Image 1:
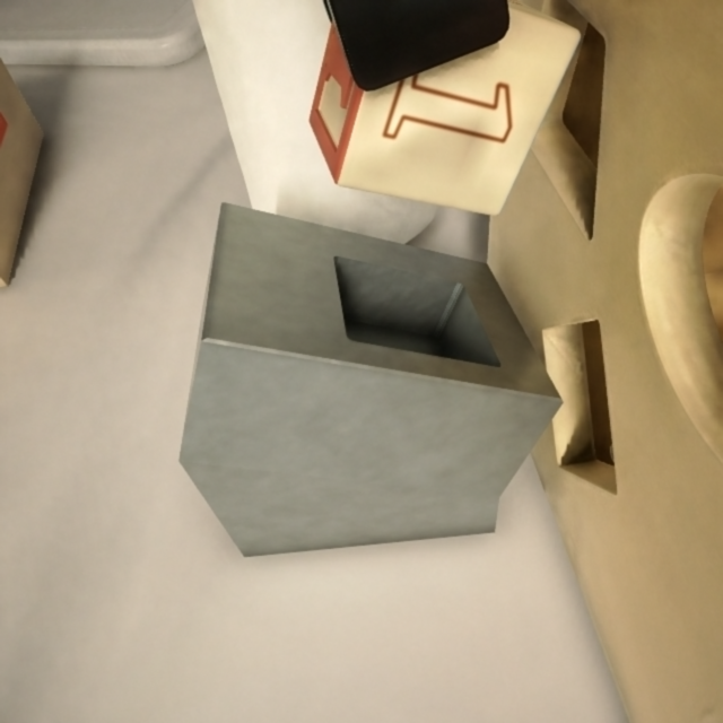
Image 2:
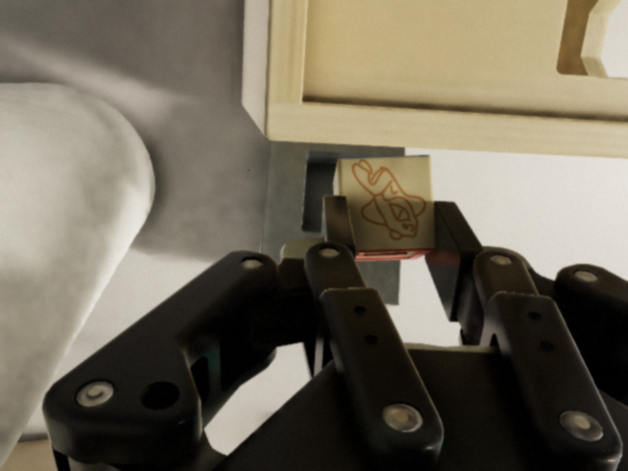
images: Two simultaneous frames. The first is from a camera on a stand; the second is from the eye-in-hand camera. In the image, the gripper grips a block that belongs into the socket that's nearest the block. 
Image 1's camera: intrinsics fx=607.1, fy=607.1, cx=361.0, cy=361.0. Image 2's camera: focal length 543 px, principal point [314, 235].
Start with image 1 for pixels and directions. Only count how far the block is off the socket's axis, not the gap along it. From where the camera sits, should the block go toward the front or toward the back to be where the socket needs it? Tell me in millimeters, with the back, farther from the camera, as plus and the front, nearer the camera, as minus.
+15.0 mm

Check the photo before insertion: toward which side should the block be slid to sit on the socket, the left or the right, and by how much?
The right, 13.2 mm

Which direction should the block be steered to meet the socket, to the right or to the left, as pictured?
It should be steered to the right.

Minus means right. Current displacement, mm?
13.2 mm
